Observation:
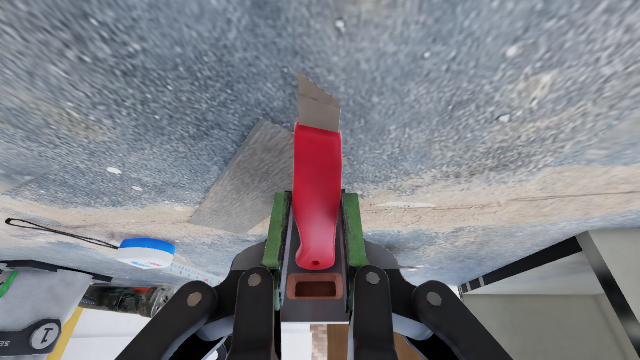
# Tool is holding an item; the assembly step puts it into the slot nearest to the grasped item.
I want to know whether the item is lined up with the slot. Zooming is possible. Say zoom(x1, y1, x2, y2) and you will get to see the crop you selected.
zoom(250, 170, 410, 330)
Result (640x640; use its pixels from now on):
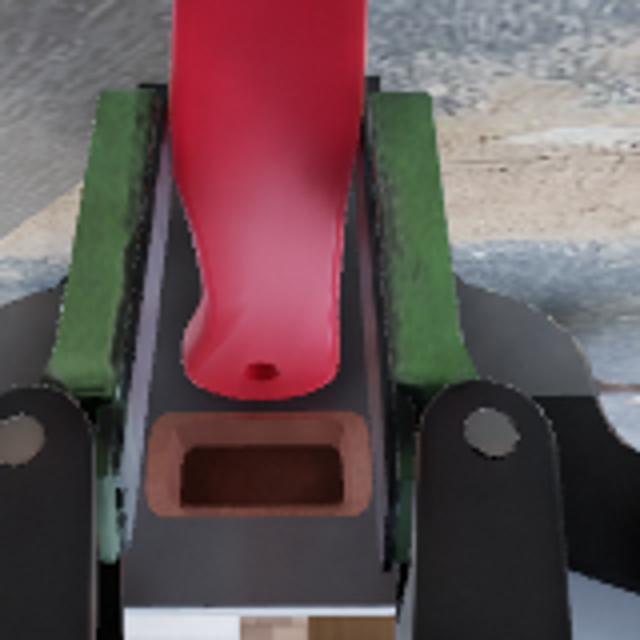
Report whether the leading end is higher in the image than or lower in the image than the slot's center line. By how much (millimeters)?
Higher, 13 mm
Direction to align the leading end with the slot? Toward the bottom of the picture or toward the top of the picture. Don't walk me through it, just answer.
Down
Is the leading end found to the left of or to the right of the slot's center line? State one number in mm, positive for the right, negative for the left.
0
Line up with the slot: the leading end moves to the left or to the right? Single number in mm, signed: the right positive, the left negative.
0
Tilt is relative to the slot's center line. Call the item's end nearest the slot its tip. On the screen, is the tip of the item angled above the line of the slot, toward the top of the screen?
No
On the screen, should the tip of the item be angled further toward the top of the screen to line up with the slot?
Yes
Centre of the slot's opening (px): (258, 462)
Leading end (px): (260, 381)
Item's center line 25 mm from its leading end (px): (260, 319)
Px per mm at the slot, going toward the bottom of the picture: 6.2
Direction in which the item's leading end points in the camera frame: [-0.01, 0.65, 0.76]
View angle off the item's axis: 22°
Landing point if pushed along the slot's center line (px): (260, 385)
